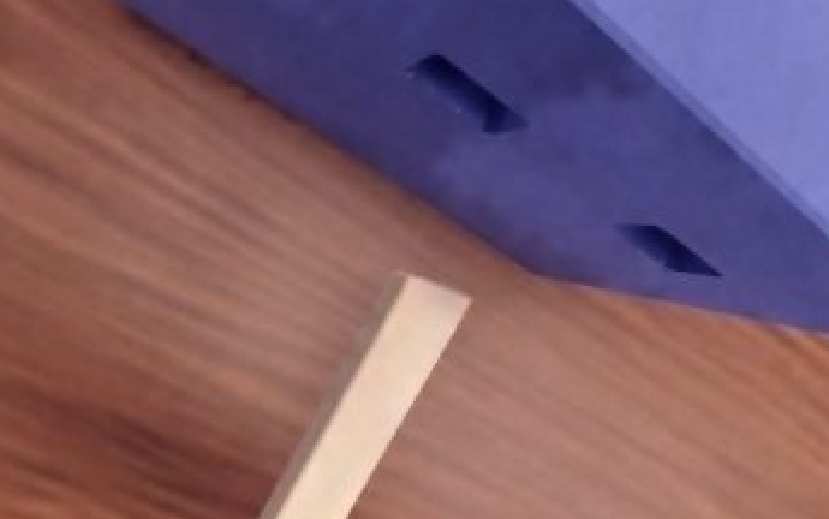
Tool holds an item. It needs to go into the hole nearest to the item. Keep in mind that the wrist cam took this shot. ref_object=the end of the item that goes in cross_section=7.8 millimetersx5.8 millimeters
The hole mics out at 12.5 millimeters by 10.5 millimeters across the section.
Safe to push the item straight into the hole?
No. Shift the item 6 mm to the left and 5 mm further from the camera. Then push it straight in.

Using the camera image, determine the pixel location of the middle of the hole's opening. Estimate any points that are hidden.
(465, 97)

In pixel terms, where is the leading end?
(436, 278)

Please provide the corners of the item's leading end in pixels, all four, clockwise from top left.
(399, 259), (418, 262), (475, 298), (453, 292)

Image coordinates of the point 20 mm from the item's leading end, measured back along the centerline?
(348, 442)

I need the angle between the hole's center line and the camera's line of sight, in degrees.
72.2°

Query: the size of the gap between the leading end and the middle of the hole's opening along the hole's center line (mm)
18 mm

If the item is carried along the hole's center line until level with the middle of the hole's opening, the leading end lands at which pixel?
(528, 112)
